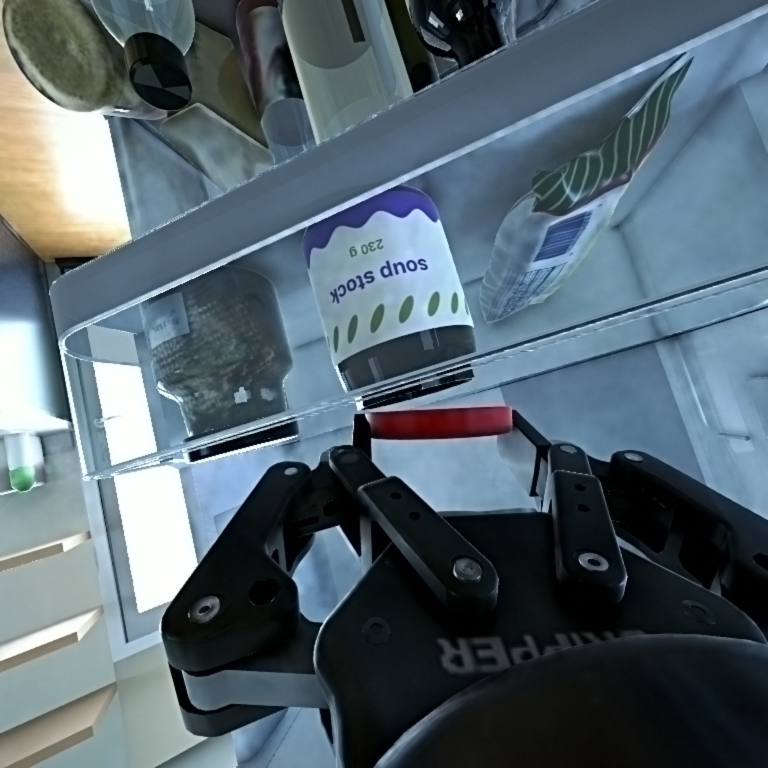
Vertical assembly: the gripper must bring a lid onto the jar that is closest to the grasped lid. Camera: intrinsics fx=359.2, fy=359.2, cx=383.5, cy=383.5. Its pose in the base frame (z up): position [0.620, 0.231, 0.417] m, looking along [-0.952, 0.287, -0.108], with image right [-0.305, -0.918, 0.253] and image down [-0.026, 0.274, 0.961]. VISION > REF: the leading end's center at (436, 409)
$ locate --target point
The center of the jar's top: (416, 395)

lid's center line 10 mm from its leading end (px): (437, 431)
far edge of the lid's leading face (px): (434, 409)
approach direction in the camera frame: [-0.25, -0.96, 0.11]
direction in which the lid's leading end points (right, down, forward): [-0.05, -1.00, 0.08]
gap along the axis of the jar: 8.9 mm
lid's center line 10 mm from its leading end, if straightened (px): (442, 431)
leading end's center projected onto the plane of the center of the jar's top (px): (430, 390)
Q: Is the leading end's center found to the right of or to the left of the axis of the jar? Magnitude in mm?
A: right, 6.9 mm
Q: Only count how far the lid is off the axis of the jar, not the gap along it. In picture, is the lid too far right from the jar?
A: Yes
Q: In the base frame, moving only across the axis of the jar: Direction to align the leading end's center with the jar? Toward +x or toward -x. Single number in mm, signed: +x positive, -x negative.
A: -6.1
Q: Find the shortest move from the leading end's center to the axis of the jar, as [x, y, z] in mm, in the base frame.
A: [-6.1, 8.2, 0.0]
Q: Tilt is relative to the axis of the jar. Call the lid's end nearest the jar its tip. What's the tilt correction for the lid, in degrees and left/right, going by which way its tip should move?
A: 12° left
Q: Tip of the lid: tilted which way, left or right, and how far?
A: 12° to the right
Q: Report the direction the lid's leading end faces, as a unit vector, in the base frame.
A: [-0.04, -0.21, -0.98]
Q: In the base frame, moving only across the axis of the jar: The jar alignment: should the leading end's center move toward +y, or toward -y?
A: +y
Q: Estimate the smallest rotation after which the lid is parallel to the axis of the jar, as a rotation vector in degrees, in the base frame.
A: [12, -2, 0]
